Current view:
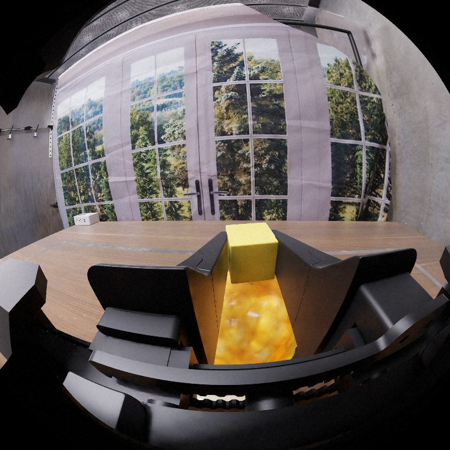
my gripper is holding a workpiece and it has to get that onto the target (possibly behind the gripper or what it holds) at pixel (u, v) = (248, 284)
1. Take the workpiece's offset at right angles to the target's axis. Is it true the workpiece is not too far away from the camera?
No

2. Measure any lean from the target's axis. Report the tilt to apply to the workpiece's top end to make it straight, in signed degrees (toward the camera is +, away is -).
-7°

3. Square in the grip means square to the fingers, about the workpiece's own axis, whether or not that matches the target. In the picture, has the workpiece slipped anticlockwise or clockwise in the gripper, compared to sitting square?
anticlockwise
